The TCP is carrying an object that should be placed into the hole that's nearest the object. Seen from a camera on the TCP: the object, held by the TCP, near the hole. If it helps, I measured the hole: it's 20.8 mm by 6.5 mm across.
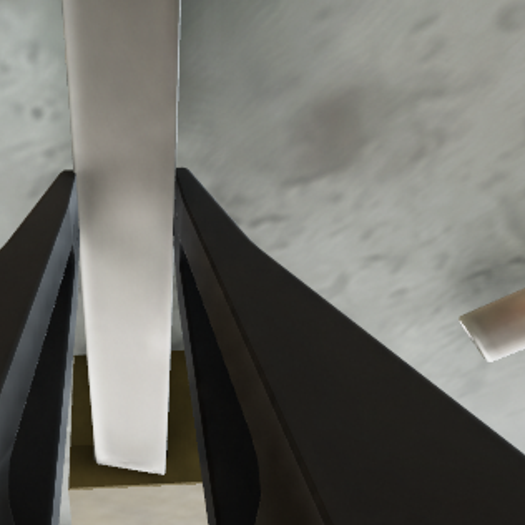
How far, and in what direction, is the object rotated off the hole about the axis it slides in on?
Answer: 11 degrees clockwise

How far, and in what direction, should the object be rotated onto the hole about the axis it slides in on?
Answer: 11 degrees counterclockwise

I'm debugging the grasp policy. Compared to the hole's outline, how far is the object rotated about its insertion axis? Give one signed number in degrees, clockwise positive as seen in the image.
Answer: 11°

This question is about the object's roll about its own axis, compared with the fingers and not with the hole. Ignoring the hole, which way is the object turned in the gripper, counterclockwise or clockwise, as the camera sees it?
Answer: It's turned clockwise in the gripper.

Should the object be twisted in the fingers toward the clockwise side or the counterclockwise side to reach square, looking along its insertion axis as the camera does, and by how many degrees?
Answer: the counterclockwise side, 9 degrees

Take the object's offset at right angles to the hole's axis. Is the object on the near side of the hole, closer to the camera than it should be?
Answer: Yes
